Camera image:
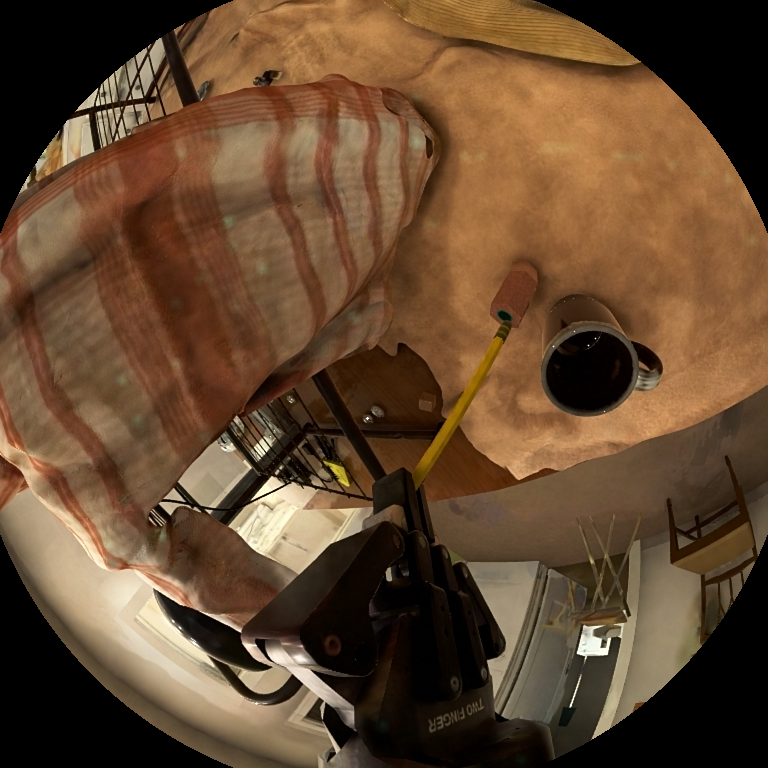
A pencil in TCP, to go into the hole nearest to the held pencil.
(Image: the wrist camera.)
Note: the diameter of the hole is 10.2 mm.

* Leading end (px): x=508, y=322
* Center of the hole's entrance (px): x=504, y=316
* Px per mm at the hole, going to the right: 1.4
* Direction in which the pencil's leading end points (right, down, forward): [0.57, -0.76, 0.32]
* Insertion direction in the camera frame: [0.57, -0.81, 0.18]
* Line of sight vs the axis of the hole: 55 degrees
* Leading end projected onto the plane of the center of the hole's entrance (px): x=513, y=312
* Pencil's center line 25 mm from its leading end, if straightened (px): x=492, y=350
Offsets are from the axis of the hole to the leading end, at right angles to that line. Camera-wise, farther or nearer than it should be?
Nearer
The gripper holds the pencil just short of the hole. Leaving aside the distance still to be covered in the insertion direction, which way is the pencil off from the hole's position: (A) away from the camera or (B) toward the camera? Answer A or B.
B
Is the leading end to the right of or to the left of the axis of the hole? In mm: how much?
4.3 mm right
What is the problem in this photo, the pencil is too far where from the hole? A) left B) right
B
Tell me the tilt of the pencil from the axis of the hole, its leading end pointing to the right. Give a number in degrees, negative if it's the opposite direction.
0
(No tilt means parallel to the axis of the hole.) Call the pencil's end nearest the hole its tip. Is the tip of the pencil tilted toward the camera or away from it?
away
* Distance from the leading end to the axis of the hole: 10.3 mm
